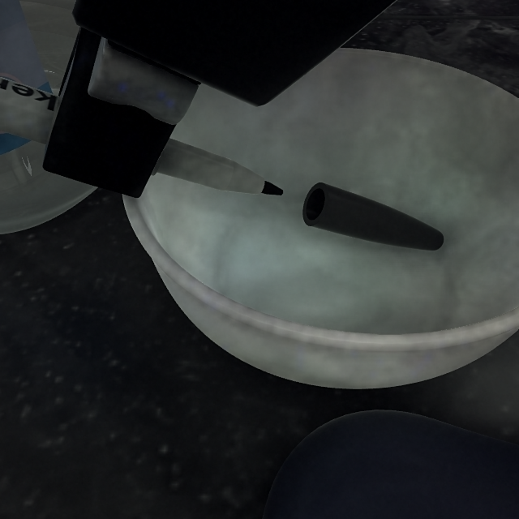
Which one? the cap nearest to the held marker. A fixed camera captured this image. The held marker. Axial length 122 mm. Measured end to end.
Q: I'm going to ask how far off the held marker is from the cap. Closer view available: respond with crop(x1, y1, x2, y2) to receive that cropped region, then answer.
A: crop(180, 130, 360, 310)
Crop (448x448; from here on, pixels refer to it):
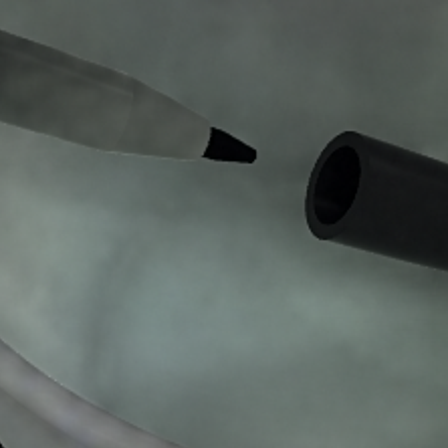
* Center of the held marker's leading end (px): (257, 157)
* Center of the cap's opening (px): (336, 185)
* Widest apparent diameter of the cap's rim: 82 px
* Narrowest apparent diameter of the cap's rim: 42 px
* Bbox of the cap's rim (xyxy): [313, 145, 360, 225]
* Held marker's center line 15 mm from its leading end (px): (133, 118)
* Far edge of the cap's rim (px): (316, 179)
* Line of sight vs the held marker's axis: 64 degrees
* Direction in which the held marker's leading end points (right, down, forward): [0.88, 0.21, 0.43]
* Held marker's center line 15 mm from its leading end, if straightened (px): (133, 119)
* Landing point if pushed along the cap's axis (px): (347, 185)
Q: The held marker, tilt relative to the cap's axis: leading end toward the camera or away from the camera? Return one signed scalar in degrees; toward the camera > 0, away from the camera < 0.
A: 1
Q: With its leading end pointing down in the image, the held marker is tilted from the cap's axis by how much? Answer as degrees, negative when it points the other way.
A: 0
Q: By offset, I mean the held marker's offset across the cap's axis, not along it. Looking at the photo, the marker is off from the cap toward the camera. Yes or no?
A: Yes
